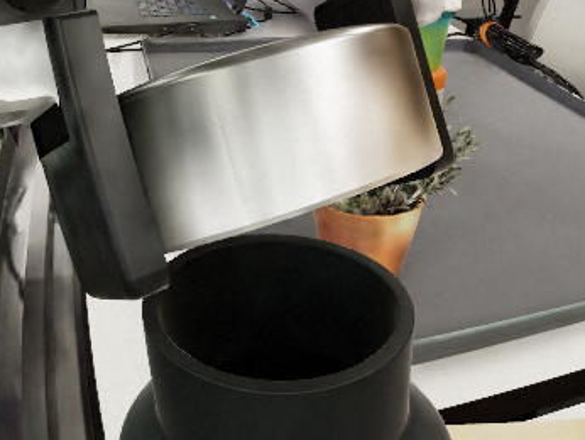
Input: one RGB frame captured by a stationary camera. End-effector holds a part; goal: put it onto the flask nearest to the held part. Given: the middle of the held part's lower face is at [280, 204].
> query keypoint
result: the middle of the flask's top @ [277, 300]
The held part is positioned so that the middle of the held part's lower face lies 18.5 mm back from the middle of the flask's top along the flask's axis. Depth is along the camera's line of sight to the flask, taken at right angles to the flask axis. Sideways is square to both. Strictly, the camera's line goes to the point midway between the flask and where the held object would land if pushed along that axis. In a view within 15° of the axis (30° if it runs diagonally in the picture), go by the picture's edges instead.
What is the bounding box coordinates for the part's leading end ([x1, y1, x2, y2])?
[119, 153, 444, 261]

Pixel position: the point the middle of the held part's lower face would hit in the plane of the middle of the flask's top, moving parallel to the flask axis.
[280, 300]

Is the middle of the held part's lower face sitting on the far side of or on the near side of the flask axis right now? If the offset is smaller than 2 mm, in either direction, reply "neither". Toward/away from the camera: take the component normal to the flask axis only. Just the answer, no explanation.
neither

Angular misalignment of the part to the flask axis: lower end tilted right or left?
right

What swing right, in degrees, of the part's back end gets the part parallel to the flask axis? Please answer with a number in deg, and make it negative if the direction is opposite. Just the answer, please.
+19.4

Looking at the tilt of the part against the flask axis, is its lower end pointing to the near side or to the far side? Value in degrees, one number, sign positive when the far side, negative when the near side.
-22.2

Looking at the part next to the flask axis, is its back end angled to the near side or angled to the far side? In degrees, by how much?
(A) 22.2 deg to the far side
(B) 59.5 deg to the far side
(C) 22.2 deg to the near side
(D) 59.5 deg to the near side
A
